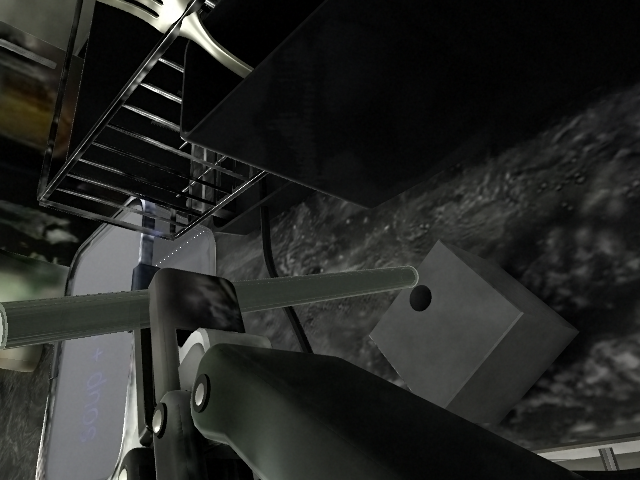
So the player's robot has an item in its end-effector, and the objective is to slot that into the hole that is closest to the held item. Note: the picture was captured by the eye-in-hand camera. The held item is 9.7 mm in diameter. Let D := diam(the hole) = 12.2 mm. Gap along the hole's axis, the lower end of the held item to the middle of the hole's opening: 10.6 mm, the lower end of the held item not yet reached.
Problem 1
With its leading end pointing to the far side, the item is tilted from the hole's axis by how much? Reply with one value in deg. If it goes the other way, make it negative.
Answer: 11
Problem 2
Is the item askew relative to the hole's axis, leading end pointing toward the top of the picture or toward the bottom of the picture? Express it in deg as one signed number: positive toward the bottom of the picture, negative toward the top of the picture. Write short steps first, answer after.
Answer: Leading end at (408, 276)
50 mm back along its center line: (338, 285)
If it were straight, that would be at (327, 249)
The difference has a component of 30.7 px toward the bottom of the picture
At about 2.67 px/mm, that's 30.7 / 2.67 = 11.5 mm
Its back end leans asin(11.5 / 50) = 13° that way, so its leading end points toward the top of the picture
Final answer: -13
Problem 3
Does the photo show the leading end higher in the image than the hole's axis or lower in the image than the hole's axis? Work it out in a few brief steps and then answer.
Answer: Leading end at (408, 276), hole at (420, 298)
Gap along the axis ≈ 10.6 mm
Pushed straight in, it lands at (423, 281)
Its miss has a component of 16.7 px toward the top of the picture
Scale that way ≈ 2.19 px/mm
Offset = 16.7 / 2.19 = 7.6 mm
Final answer: Higher
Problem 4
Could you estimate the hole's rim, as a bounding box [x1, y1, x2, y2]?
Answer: [409, 284, 431, 311]
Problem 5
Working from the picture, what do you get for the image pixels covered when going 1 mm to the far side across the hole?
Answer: 1.8
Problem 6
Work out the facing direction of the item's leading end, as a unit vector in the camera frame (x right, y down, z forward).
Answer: [0.66, -0.01, 0.75]
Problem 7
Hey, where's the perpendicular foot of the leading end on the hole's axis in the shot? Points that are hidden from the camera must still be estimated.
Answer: (405, 293)
